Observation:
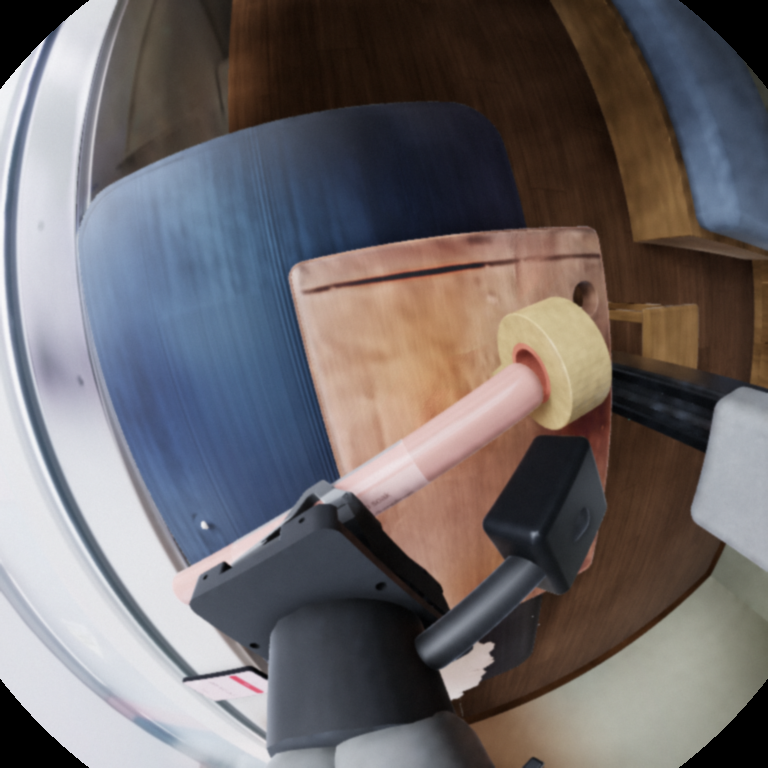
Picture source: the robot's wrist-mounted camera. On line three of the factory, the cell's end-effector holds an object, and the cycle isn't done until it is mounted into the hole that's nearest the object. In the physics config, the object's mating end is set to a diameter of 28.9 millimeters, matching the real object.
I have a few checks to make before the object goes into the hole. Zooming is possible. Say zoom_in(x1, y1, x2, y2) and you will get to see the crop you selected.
zoom_in(360, 270, 610, 520)
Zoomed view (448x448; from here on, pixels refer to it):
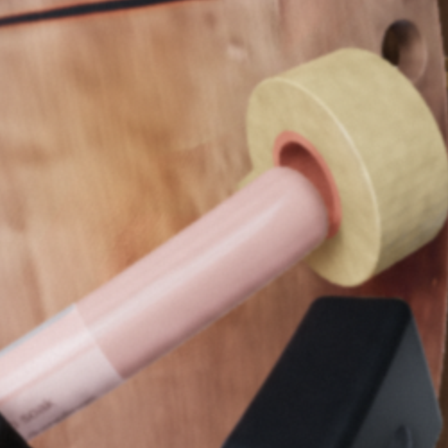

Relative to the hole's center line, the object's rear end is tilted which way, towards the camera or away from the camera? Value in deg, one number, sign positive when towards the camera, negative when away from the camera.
-9

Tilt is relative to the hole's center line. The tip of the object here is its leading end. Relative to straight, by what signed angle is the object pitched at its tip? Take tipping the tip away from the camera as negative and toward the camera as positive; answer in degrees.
+9°

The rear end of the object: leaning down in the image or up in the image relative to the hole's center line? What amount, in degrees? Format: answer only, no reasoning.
down, 10°

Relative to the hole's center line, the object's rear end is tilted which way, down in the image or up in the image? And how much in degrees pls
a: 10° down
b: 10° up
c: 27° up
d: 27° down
a

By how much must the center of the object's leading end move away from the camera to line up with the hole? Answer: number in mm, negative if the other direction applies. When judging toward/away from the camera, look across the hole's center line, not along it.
6.9

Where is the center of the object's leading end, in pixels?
(313,192)

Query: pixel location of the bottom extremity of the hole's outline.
(325,228)

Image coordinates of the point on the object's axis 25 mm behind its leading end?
(252,237)

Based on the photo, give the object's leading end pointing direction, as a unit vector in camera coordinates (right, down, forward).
[0.82, -0.56, -0.06]

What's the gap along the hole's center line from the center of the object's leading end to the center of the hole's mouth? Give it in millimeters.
2.2 mm

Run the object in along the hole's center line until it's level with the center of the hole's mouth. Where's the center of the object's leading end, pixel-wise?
(318,190)

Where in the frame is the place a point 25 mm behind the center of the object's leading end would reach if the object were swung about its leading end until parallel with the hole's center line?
(249,224)

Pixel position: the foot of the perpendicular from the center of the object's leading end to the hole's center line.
(300,188)
